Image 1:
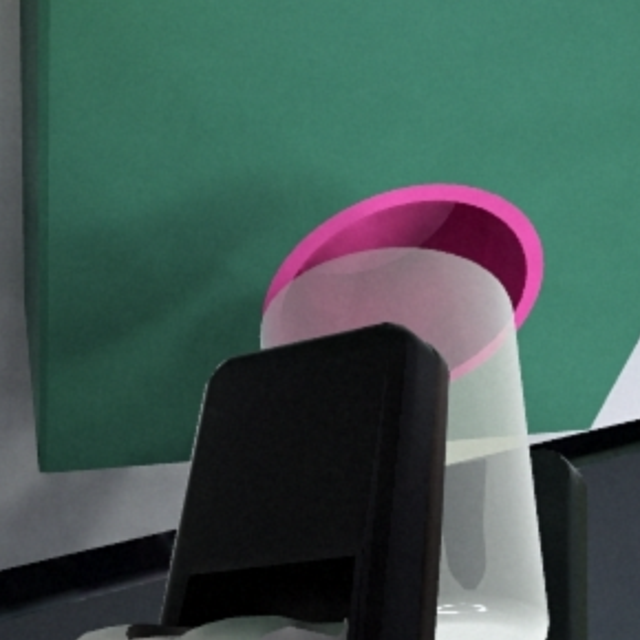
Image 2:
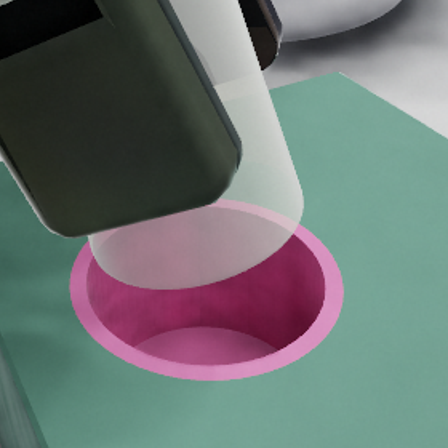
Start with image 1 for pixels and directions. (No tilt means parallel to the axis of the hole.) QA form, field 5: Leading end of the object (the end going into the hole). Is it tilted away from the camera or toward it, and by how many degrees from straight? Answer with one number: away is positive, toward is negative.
-5.0°

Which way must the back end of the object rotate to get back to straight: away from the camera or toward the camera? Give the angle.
Toward the camera, 5.0°

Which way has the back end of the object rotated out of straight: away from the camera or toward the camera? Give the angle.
Away from the camera, 5.0°

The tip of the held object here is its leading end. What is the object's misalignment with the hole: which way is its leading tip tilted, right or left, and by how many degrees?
Right, 12.1 degrees

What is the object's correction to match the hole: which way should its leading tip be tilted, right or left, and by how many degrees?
Left, 12.1 degrees

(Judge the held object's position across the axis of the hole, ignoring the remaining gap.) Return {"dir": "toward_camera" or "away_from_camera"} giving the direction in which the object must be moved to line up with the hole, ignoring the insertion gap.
{"dir": "away_from_camera"}

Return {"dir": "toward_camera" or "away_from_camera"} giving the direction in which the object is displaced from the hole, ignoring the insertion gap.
{"dir": "toward_camera"}

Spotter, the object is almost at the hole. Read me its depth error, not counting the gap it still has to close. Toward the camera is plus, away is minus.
+3 mm

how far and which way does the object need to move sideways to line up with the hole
3 mm right
